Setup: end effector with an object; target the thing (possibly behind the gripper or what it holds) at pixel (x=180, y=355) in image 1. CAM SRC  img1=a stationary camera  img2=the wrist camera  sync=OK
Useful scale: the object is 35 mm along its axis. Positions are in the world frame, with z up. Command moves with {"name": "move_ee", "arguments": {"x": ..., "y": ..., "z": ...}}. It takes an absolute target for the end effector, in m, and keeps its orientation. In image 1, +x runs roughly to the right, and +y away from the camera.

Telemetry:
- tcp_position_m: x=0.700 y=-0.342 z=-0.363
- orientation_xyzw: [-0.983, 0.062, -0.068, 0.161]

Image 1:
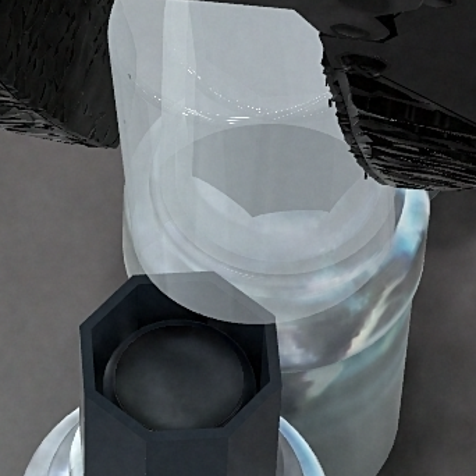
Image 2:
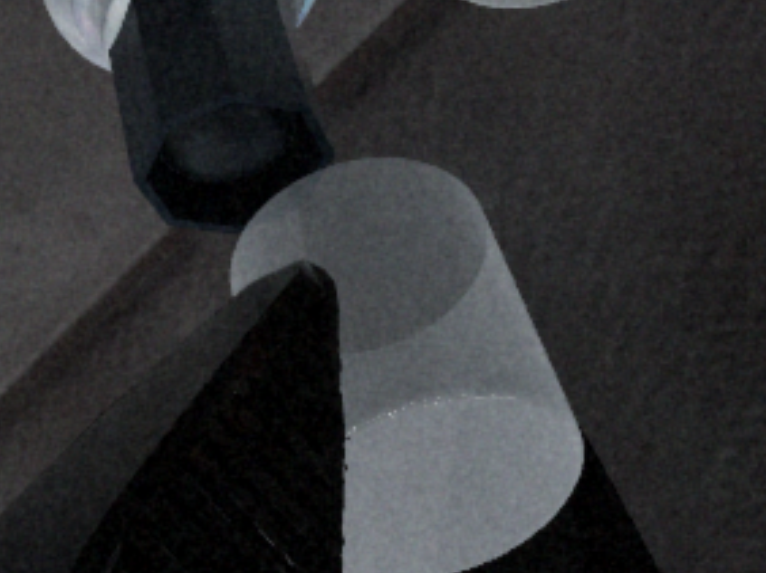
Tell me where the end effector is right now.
x=0.700 y=-0.342 z=-0.363
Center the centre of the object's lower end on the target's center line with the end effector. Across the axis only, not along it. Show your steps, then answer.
Now at x=0.700 y=-0.342 z=-0.363
Move by x=-0.009 y=-0.007 z=0.000
x: 0.700 - 0.009 = 0.691
y: -0.342 - 0.007 = -0.349
z: -0.363 + 0.000 = -0.363
Answer: {"name": "move_ee", "arguments": {"x": 0.691, "y": -0.349, "z": -0.363}}
